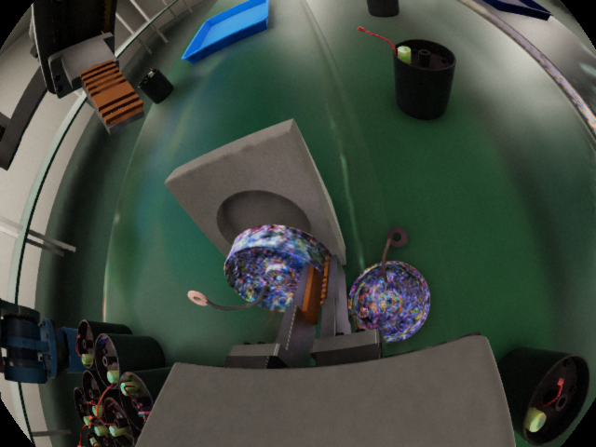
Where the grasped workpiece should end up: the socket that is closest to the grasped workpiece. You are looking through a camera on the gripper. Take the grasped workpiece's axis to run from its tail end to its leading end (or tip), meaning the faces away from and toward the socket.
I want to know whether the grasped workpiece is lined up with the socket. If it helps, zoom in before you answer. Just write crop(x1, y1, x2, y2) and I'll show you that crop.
crop(190, 120, 430, 360)
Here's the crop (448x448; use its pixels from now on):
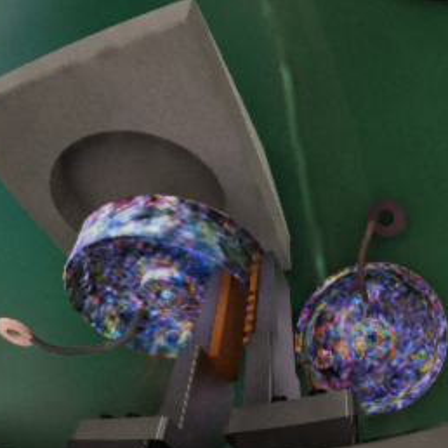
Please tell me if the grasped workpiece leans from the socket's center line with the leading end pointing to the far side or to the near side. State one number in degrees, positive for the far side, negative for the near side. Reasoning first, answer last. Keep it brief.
Leading end at (172, 266)
20 mm back along its center line: (161, 308)
If it were straight, that would be at (165, 311)
The difference has a component of 2.1 px to the near side
At about 1.4 px/mm, that's 2.1 / 1.4 = 1.5 mm
Its tail end leans asin(1.5 / 20) = 4° that way, so its leading end points to the far side
Final answer: 4
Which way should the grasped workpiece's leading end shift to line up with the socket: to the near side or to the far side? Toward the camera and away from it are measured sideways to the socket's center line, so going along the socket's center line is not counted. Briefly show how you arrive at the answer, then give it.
Leading end at (172, 266), socket at (135, 203)
Gap along the axis ≈ 33.8 mm
Pushed straight in, it lands at (182, 203)
Its miss has a component of 9.9 px to the near side
Scale that way ≈ 1.57 px/mm
Offset = 9.9 / 1.57 = 6.3 mm
Final answer: far side
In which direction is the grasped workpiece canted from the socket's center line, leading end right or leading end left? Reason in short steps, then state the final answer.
Leading end at (172, 266)
20 mm back along its center line: (161, 308)
If it were straight, that would be at (165, 311)
The difference has a component of 4.7 px left
At about 2.83 px/mm, that's 4.7 / 2.83 = 1.7 mm
Its tail end leans asin(1.7 / 20) = 5° that way, so its leading end points right
Final answer: right
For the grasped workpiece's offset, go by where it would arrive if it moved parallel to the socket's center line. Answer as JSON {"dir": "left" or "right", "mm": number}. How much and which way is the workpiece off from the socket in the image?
{"dir": "right", "mm": 19.9}
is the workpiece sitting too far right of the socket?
yes
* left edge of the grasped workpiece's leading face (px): (81, 241)
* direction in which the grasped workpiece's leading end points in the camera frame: [0.15, -0.62, 0.77]
